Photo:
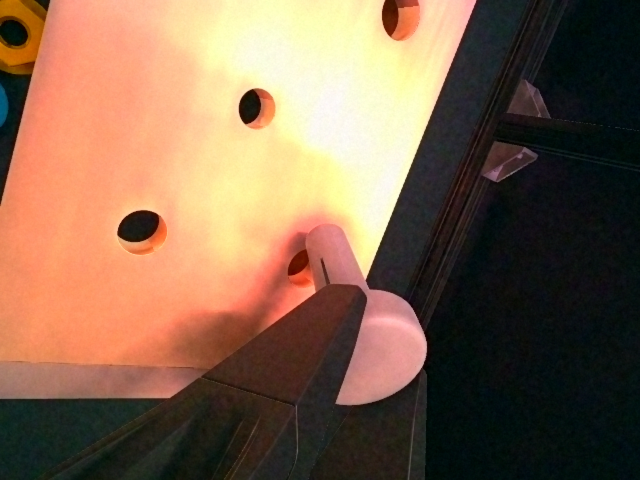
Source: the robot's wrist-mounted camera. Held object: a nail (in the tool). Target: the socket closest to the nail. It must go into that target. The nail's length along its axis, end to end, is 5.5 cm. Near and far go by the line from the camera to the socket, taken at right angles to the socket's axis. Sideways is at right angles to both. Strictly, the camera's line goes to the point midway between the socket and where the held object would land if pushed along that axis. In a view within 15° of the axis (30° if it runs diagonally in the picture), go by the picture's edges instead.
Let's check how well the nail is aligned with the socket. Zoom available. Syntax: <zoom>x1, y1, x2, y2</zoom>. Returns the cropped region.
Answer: <zoom>230, 150, 420, 340</zoom>
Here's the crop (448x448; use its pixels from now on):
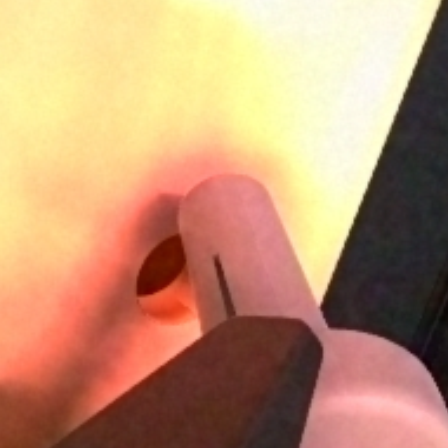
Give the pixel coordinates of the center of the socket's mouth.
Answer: (181, 279)
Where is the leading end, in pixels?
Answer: (225, 212)
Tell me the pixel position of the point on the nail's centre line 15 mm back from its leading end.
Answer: (245, 275)
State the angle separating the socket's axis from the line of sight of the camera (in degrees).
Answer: 37
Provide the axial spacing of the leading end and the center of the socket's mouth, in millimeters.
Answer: 11
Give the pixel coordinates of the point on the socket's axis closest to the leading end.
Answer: (216, 307)
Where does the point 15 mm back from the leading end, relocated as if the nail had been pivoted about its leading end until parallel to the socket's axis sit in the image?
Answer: (281, 249)
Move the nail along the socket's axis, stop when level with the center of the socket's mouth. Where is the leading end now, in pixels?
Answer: (188, 188)
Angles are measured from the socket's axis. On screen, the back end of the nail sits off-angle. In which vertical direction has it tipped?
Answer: Down
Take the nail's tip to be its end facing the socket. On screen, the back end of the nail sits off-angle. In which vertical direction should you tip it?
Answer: Up
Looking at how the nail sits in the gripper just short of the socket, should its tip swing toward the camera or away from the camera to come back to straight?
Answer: Its tip should swing 6° toward the camera.
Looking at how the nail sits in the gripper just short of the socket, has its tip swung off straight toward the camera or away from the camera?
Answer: Its tip has swung 6° away from the camera.
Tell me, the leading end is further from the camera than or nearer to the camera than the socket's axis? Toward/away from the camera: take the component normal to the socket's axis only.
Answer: Nearer
